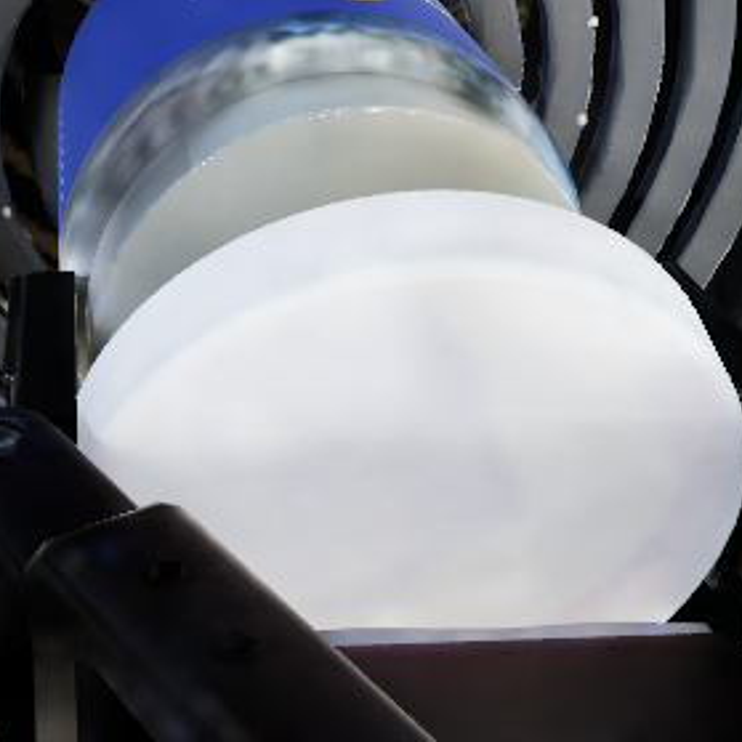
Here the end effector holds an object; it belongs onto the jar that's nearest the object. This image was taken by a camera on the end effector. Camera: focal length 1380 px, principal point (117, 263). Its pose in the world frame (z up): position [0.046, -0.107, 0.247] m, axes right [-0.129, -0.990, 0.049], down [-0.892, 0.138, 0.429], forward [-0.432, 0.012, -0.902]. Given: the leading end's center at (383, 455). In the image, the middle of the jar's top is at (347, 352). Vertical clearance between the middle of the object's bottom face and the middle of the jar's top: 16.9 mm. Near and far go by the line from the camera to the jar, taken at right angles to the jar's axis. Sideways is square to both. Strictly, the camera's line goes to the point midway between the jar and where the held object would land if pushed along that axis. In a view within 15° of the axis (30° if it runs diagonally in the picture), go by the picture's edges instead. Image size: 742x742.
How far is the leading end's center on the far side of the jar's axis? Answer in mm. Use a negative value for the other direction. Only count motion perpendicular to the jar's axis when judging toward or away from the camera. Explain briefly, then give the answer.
Leading end at (383, 455), jar at (347, 352)
Gap along the axis ≈ 16.9 mm
Pushed straight on, it lands at (350, 373)
Its miss has a component of 20.1 px further from the camera
Scale that way ≈ 7.53 px/mm
Offset = 20.1 / 7.53 = 2.7 mm
So: 2.7
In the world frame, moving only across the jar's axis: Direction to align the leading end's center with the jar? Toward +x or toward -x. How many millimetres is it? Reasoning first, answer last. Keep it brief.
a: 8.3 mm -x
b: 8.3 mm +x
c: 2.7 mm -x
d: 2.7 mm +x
Move to the right ≈ 0.5 mm, along [0.27, -0.96, 0.00]
Move further from the camera ≈ -2.7 mm, along [-0.96, -0.27, 0.00]
x: 0.5 × 0.27 + -2.7 × -0.96 = 2.7 mm
So: d
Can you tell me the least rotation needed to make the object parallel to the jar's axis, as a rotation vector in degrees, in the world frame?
[2, 10, 0]
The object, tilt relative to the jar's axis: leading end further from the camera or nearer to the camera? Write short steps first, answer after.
Leading end at (383, 455)
10 mm back along its center line: (403, 527)
If it were straight, that would be at (406, 512)
The difference has a component of 13.8 px further from the camera
At about 8.32 px/mm, that's 13.8 / 8.32 = 1.7 mm
Its tail end leans asin(1.7 / 10) = 10° that way, so its leading end points nearer to the camera
So: nearer
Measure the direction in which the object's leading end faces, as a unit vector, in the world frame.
[0.18, -0.03, -0.98]
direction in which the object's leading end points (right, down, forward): [-0.04, -0.59, 0.81]
